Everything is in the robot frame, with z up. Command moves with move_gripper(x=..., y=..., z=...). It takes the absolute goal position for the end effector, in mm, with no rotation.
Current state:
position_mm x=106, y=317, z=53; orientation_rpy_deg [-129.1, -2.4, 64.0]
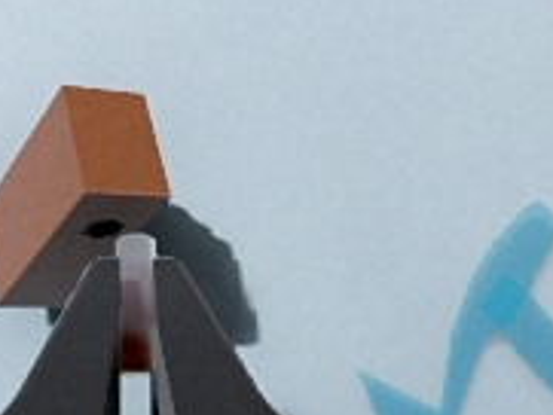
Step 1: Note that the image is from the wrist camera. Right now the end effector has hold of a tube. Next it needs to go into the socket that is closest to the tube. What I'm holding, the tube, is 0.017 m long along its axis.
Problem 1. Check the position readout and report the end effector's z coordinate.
53 mm
